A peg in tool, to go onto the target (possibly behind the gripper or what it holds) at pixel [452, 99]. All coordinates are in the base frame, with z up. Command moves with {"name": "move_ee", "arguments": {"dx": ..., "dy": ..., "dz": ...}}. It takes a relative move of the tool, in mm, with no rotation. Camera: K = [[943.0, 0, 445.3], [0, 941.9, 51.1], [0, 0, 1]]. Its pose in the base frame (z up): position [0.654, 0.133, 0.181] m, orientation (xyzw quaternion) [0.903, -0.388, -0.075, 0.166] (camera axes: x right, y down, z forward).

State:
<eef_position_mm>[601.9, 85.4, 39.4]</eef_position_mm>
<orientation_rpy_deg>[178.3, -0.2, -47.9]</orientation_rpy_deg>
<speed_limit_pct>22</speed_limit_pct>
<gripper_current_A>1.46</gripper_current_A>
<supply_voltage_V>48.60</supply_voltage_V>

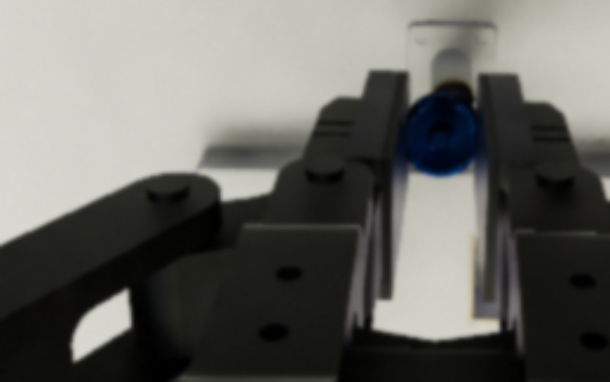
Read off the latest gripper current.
1.46 A

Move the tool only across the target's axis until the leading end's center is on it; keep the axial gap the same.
{"name": "move_ee", "arguments": {"dx": 4.4, "dy": 1.7, "dz": 0.0}}
